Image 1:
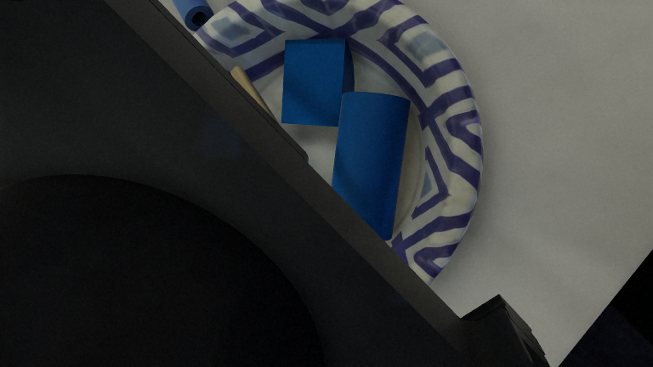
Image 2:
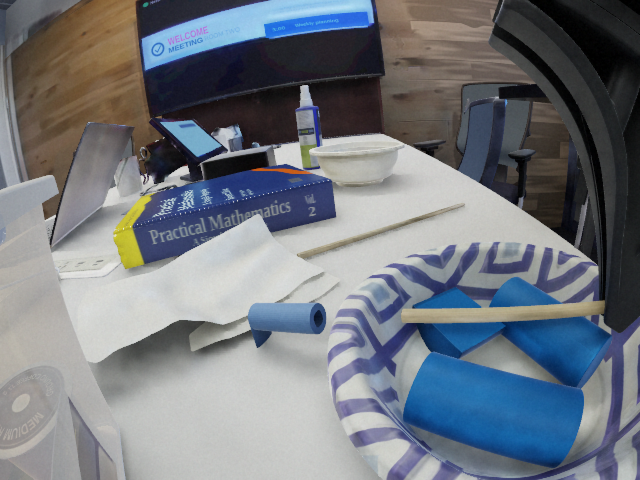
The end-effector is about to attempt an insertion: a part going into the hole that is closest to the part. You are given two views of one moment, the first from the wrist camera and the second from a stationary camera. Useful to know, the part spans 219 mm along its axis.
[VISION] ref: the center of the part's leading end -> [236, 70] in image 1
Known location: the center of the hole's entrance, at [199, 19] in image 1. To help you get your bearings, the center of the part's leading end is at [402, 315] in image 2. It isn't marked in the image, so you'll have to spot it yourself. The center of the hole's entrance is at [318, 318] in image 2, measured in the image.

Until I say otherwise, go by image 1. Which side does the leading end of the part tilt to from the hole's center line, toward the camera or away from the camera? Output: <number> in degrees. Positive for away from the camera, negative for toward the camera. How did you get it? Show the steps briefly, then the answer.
Leading end at [236, 70]
10 mm back along its center line: [246, 86]
If it were straight, that would be at [245, 85]
The difference has a component of 0.8 px away from the camera
At about 1.51 px/mm, that's 0.8 / 1.51 = 0.5 mm
Its rear end leans asin(0.5 / 10) = 3° that way, so its leading end points toward the camera
Answer: -3
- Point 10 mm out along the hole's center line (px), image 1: [207, 32]
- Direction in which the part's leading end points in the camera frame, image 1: [-0.53, -0.78, 0.33]
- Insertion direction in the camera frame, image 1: [-0.49, -0.78, 0.38]
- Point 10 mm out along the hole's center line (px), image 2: [337, 319]
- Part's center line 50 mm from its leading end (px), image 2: [523, 313]
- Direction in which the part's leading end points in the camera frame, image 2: [-0.87, 0.06, 0.48]
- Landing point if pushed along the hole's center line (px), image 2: [321, 316]
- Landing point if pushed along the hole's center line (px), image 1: [203, 15]

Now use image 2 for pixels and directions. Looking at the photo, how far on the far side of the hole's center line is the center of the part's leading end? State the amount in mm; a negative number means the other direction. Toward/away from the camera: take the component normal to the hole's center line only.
2.2

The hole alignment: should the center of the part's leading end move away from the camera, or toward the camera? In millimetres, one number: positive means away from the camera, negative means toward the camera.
-2.2
